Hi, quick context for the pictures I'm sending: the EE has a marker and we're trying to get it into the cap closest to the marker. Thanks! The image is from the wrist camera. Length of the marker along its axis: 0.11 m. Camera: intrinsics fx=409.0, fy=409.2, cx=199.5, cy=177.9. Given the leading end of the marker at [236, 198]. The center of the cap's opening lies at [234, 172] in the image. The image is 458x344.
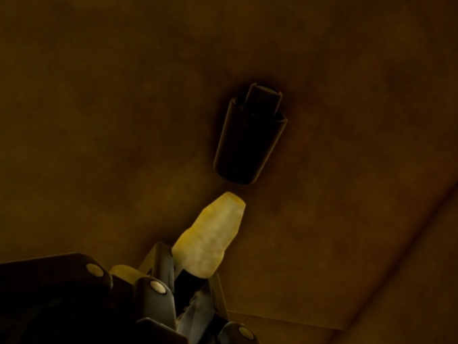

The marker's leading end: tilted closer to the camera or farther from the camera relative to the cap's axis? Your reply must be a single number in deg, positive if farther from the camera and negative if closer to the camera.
13
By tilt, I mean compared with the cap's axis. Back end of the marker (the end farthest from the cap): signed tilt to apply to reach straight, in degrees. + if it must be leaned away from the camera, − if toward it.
13°
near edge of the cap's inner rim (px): [230, 180]
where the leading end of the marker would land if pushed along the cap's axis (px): [243, 179]
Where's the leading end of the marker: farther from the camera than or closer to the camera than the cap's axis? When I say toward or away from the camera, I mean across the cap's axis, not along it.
closer
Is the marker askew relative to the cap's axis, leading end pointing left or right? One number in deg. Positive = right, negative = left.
12
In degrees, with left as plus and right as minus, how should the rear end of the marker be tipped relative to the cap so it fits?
-12°
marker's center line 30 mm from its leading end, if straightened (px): [208, 264]
